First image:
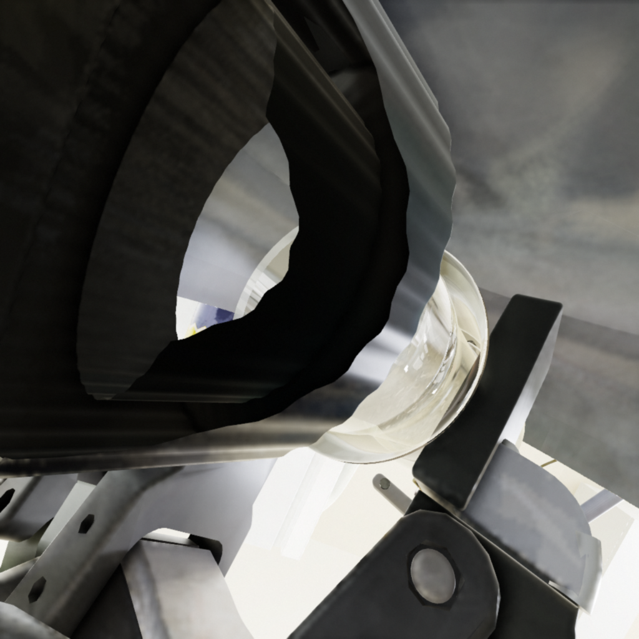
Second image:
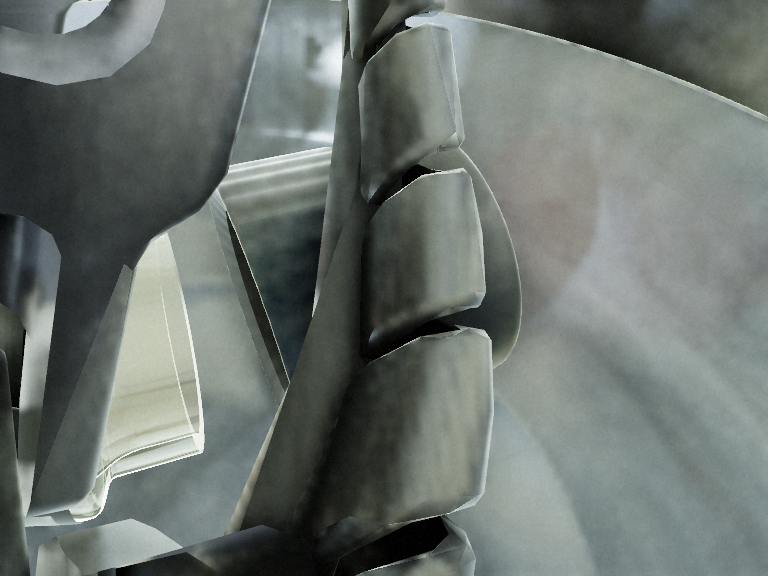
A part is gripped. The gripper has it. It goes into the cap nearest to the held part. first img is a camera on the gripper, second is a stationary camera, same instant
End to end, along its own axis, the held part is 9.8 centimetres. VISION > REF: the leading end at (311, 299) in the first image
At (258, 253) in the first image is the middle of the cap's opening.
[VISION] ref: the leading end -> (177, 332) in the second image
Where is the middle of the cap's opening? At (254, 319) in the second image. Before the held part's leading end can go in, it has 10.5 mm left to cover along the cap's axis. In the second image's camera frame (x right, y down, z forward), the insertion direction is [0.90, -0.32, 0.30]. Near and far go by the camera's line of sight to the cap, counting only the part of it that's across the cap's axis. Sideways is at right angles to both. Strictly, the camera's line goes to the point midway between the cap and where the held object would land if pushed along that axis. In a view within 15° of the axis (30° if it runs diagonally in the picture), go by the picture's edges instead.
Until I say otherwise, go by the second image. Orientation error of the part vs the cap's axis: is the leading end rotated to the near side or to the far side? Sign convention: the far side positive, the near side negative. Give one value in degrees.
8

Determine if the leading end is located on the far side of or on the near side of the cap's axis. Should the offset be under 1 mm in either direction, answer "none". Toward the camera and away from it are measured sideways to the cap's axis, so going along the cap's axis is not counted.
Near side

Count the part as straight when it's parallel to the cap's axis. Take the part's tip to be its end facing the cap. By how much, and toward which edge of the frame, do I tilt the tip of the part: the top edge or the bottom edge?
8° toward the top edge

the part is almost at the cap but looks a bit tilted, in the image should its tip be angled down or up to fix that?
its tip should be angled up.

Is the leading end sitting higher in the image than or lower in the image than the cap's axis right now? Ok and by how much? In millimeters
Higher, 1.7 mm

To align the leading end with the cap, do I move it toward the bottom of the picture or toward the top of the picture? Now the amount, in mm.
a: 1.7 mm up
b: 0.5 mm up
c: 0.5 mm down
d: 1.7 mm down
d

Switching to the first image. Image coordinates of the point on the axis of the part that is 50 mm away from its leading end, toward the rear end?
(417, 384)

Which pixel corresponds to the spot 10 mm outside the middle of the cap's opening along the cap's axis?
(315, 280)

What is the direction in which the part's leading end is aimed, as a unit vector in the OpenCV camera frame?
[-0.55, -0.40, -0.74]

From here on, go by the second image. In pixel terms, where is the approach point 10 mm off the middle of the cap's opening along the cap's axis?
(186, 342)

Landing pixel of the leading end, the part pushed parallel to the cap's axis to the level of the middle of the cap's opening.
(251, 307)

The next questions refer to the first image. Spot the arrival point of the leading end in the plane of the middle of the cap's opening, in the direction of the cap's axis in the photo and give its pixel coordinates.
(251, 275)
